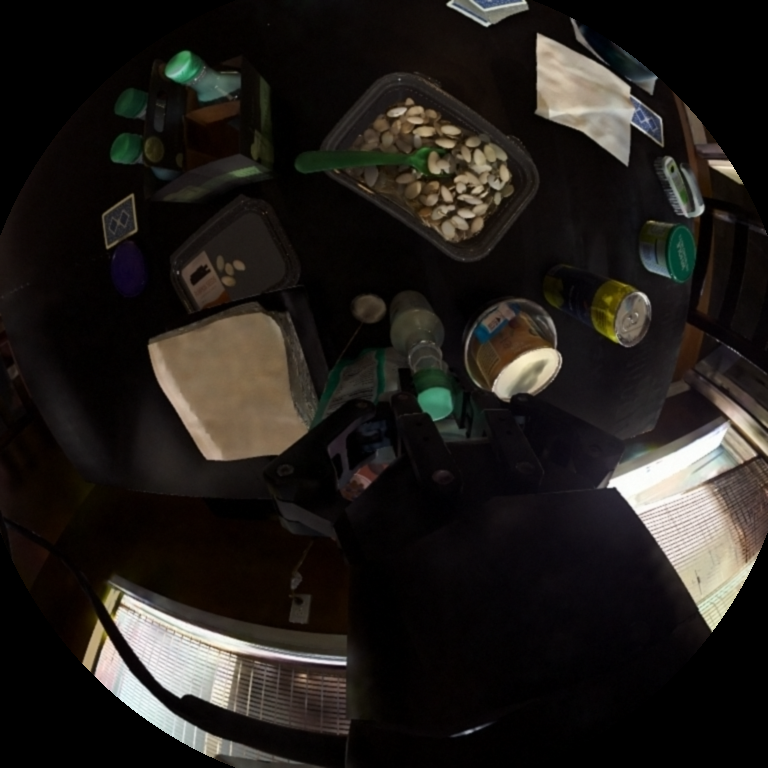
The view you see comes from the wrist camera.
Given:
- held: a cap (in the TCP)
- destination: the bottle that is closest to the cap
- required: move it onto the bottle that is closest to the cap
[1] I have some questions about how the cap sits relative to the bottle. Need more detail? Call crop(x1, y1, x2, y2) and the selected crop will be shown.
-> crop(380, 330, 480, 430)
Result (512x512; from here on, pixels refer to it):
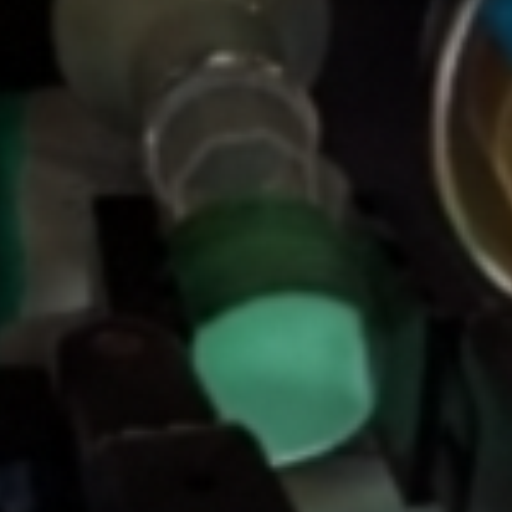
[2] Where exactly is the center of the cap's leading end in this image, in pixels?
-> [250, 281]
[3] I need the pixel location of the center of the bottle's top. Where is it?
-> [246, 198]
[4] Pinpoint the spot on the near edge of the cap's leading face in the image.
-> [224, 194]
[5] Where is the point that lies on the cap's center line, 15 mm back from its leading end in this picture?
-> [271, 359]
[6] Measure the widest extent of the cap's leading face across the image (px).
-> 212 px
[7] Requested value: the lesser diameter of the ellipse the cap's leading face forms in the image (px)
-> 172 px
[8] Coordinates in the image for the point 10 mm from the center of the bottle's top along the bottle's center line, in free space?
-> [256, 234]
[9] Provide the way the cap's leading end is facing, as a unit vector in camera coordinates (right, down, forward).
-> [-0.03, -0.56, 0.83]
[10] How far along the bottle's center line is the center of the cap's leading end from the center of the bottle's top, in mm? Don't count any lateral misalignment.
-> 25.5 mm
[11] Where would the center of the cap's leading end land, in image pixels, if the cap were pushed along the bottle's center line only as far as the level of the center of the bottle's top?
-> [223, 184]
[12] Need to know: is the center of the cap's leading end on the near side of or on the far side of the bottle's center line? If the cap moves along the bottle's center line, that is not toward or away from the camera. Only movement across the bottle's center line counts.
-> Near side
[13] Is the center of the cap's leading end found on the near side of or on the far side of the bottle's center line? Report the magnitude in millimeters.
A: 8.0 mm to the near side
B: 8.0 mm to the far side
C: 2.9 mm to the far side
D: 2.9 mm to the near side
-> D
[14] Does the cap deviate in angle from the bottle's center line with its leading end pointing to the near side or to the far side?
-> Near side
